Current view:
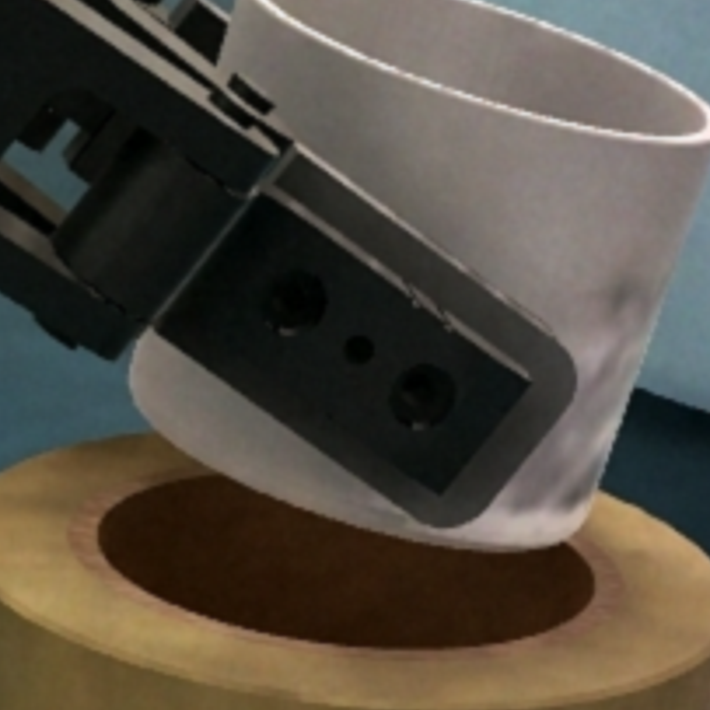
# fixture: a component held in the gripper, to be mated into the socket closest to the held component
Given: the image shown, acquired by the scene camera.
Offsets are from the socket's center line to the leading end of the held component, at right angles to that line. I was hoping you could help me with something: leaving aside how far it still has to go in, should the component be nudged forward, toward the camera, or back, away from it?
forward
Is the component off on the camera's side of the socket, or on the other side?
the other side
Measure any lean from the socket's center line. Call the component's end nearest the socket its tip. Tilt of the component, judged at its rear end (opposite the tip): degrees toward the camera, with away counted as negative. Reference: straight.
-4°
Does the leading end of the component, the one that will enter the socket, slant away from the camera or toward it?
toward
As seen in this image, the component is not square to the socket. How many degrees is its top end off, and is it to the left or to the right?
11 degrees, to the right
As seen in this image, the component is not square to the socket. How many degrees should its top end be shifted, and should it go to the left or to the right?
11 degrees, to the left
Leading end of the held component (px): [351, 463]
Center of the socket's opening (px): [346, 557]
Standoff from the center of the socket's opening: 8 mm
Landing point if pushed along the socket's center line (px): [342, 538]
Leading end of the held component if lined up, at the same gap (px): [354, 481]
